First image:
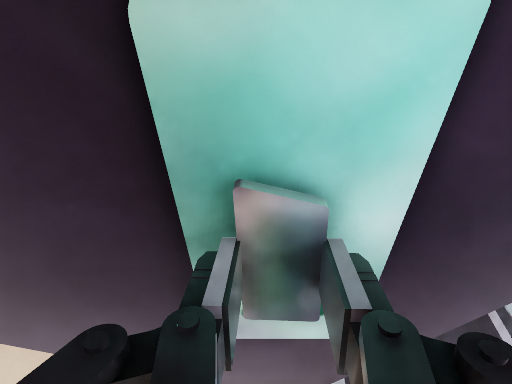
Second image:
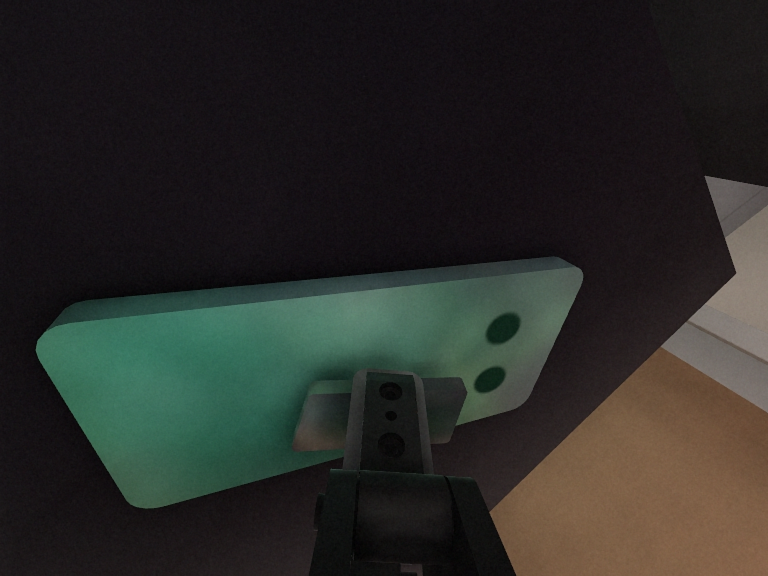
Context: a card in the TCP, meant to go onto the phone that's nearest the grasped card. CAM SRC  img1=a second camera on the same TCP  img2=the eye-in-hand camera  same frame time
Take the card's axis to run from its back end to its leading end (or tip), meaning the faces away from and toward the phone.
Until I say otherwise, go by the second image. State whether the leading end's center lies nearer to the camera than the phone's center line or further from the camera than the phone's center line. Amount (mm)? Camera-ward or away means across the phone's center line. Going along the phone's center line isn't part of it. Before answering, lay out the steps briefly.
The second image: leading end at (375, 408), phone at (377, 382)
The first image: leading end at (280, 252), phone at (290, 240)
Let g be the gap along the axis, d the offset away from the second image's camera, and s the offset to the right in the second image
s ≈ -4.3 mm
In the second image it looks 8.0 mm out along the axis: 0.76 g + 0.65 d + 0.01 s = 8.0
In the first image it looks -3.9 mm across the axis (right is positive): -0.97 d + 0.22 s = -3.9
Solving: g = 8.0 mm, d = 3.0 mm
So: further, 3.0 mm

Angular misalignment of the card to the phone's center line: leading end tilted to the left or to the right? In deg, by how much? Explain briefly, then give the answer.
Leading end at (375, 408)
10 mm back along its center line: (378, 433)
If it were straight, that would be at (385, 431)
The difference has a component of 7.0 px to the left
At about 3.03 px/mm, that's 7.0 / 3.03 = 2.3 mm
Its back end leans asin(2.3 / 10) = 13° that way, so its leading end points to the right
So: right, 13 degrees

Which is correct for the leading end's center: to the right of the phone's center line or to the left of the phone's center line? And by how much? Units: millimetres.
left, 4.3 mm
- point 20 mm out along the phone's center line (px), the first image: (295, 285)
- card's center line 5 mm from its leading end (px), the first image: (281, 261)
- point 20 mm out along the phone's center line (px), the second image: (397, 426)
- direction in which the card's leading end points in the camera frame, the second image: [-0.10, -0.52, 0.85]
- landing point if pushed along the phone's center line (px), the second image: (369, 391)
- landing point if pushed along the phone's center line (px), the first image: (279, 235)
